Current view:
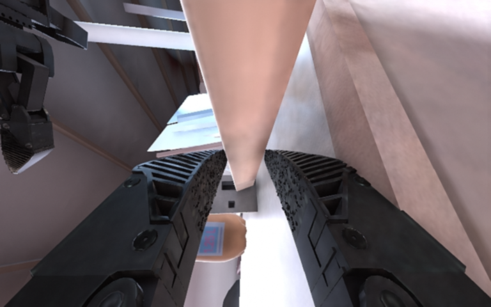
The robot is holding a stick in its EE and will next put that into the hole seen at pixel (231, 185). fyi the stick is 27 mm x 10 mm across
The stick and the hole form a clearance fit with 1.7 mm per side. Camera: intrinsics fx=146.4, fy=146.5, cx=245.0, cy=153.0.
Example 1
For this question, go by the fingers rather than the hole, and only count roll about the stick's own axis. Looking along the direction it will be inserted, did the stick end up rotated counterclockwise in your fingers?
Yes
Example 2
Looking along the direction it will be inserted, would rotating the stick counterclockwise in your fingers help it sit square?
No
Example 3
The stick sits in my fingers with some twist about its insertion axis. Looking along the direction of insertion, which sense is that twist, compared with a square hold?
Counterclockwise
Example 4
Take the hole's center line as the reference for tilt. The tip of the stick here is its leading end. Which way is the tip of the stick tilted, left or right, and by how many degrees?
Right, 6 degrees
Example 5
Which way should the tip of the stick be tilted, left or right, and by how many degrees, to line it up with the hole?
Left, 6 degrees
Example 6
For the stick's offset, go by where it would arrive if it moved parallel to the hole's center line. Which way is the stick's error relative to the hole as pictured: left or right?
Right
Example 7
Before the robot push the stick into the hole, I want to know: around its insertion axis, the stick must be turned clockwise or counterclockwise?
Clockwise
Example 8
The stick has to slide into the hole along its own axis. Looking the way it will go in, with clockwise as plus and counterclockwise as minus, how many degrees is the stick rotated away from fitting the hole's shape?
-18°
